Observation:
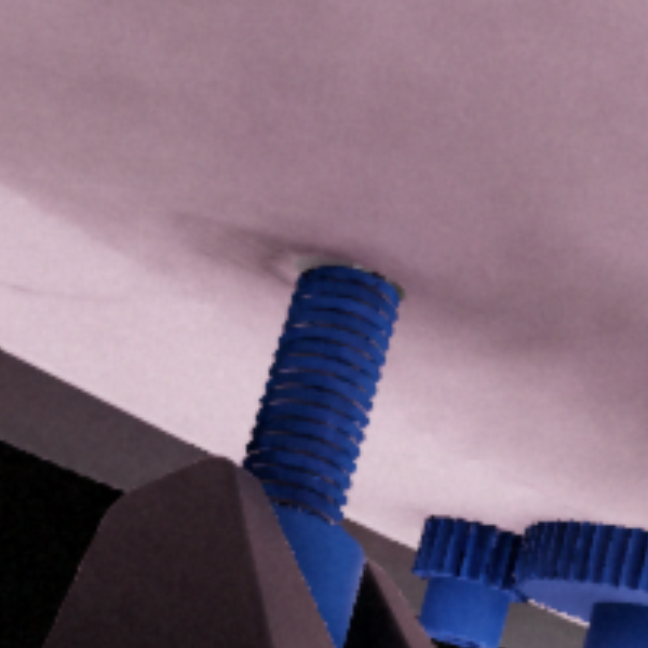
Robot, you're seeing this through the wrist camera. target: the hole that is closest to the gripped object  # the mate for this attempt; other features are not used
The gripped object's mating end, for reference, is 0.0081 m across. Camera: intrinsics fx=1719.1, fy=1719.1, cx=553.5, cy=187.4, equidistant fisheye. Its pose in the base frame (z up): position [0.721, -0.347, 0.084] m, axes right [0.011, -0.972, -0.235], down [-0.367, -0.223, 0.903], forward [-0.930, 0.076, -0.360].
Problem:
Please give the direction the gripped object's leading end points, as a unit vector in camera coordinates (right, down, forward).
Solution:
[0.19, -0.83, 0.53]

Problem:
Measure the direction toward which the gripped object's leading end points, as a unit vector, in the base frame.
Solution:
[-0.18, 0.04, -0.98]

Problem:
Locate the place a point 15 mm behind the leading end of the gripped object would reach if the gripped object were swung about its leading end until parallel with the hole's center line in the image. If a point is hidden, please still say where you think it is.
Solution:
(295, 478)

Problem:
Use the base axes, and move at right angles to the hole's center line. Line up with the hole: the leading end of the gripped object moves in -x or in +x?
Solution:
-x

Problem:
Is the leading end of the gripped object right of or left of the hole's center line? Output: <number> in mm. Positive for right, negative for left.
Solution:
0

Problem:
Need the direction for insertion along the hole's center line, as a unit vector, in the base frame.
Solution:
[0.00, 0.00, -1.00]

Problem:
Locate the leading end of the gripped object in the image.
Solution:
(349, 291)

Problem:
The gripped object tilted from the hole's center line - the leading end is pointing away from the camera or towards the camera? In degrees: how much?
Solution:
Away, 11°

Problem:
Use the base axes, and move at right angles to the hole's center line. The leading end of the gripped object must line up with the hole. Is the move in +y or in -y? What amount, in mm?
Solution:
+y, 1 mm

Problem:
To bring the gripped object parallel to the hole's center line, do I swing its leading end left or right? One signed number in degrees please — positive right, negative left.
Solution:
0

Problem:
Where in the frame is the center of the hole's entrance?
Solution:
(348, 281)

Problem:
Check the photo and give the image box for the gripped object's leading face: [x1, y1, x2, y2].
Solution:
[297, 263, 401, 318]

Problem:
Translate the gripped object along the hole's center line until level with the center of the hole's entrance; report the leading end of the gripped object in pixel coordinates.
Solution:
(354, 273)
